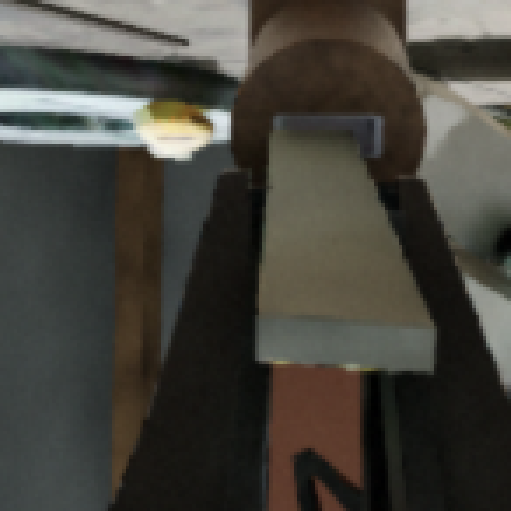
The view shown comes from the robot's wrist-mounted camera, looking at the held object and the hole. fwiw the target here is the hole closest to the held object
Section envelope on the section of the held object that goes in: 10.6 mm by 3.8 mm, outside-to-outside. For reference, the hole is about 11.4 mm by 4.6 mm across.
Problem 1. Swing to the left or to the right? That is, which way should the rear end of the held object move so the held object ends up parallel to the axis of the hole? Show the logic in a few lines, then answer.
Leading end at [311, 143]
50 mm back along its center line: [342, 333]
If it were straight, that would be at [299, 360]
The difference has a component of 41.9 px to the right
At about 14.26 px/mm, that's 41.9 / 14.26 = 2.9 mm
Its rear end leans asin(2.9 / 50) = 3° that way, so its leading end points to the left
Final answer: left
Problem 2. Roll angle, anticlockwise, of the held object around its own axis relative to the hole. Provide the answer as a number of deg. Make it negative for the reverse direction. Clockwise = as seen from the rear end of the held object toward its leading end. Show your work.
Across its leading end, its midline runs from [271, 143] to [351, 143]
Matched to the hole, that would run from [271, 143] to [351, 142]
So it's rolled about 1° clockwise
Final answer: -1
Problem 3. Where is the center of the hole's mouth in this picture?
[328, 135]
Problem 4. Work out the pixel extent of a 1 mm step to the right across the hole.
8.3
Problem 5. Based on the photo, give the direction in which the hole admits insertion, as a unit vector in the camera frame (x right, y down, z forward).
[0.01, -0.33, 0.95]
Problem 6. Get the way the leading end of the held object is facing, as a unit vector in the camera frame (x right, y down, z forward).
[-0.05, -0.29, 0.96]
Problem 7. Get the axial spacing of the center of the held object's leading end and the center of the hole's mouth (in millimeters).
2.3 mm
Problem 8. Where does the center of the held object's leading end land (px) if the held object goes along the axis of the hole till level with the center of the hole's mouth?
[311, 137]
